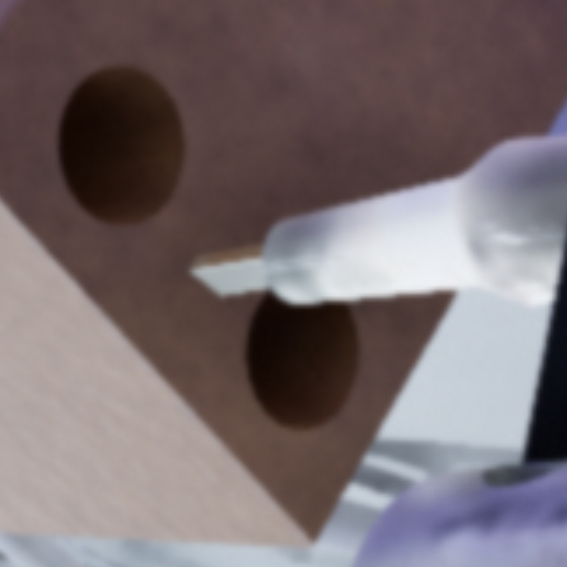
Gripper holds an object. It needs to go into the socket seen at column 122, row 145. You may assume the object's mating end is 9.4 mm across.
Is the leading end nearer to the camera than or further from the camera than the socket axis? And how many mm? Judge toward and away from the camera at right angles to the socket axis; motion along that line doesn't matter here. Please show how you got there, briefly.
Leading end at (208, 275), socket at (122, 145)
Gap along the axis ≈ 4.8 mm
Pushed straight in, it lands at (159, 278)
Its miss has a component of 30.1 px further from the camera
Scale that way ≈ 12.2 px/mm
Offset = 30.1 / 12.2 = 2.5 mm
=> 2.5 mm further
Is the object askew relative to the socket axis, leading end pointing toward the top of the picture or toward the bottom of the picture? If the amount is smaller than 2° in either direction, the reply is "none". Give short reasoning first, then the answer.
Leading end at (208, 275)
30 mm back along its center line: (546, 218)
If it were straight, that would be at (556, 257)
The difference has a component of 40.0 px toward the top of the picture
At about 18.1 px/mm, that's 40.0 / 18.1 = 2.2 mm
Its rear end leans asin(2.2 / 30) = 4° that way, so its leading end points toward the bottom of the picture
=> down
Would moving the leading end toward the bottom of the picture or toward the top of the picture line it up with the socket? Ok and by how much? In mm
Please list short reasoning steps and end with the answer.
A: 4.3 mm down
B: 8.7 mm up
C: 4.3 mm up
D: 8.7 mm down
Leading end at (208, 275), socket at (122, 145)
Gap along the axis ≈ 4.8 mm
Pushed straight in, it lands at (159, 278)
Its miss has a component of 135.7 px toward the bottom of the picture
Scale that way ≈ 15.65 px/mm
Offset = 135.7 / 15.65 = 8.7 mm
=> B
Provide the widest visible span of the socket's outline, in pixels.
161
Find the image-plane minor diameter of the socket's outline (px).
126
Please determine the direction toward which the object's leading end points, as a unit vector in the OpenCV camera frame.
[-0.72, 0.23, 0.65]
